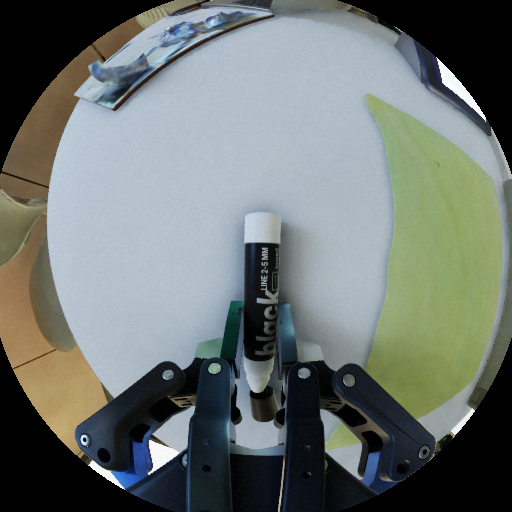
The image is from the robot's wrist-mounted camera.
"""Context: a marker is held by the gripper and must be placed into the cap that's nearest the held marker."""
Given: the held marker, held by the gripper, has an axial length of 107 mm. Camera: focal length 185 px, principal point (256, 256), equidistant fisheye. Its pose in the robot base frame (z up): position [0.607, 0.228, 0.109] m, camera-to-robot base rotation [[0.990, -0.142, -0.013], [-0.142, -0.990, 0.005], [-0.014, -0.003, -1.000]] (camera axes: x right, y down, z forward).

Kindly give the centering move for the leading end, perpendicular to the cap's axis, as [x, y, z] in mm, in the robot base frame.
[1.9, 0.0, -0.3]
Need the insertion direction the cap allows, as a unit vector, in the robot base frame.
[0.00, -1.00, 0.01]
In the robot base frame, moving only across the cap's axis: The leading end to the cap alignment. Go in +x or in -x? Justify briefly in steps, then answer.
Move right ≈ 1.9 mm, along [0.99, 0.00, -0.11]
Move away from the camera ≈ 0.0 mm, along [-0.11, -0.01, -0.99]
x: 1.9 × 0.99 + 0.0 × -0.11 = 1.9 mm
So: +x
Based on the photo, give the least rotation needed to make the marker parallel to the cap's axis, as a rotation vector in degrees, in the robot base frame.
[0, 0, 9]
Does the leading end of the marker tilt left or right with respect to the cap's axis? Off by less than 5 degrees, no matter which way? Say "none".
Left
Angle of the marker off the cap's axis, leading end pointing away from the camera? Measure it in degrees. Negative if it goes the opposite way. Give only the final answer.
1
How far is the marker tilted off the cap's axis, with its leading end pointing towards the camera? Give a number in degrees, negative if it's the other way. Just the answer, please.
-1
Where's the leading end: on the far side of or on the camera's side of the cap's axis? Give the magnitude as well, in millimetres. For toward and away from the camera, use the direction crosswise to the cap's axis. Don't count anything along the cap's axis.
0.0 mm
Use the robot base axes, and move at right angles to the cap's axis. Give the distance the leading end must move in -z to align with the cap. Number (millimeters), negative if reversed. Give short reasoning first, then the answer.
Move right ≈ 1.9 mm, along [0.99, 0.00, -0.11]
Move away from the camera ≈ 0.0 mm, along [-0.11, -0.01, -0.99]
z: 1.9 × -0.11 + 0.0 × -0.99 = -0.2 mm
So: 0.2
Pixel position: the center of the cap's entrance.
(261, 392)
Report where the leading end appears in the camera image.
(257, 388)
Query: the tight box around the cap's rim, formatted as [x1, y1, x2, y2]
[250, 385, 272, 399]
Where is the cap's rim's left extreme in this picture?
(250, 393)
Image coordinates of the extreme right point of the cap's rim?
(272, 390)
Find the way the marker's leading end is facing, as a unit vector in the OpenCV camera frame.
[-0.02, 1.00, -0.01]
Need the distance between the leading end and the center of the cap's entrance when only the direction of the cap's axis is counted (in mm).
3.6 mm
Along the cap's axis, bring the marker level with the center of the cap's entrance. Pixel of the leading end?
(258, 392)
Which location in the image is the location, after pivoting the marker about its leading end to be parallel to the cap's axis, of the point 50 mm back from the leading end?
(245, 321)
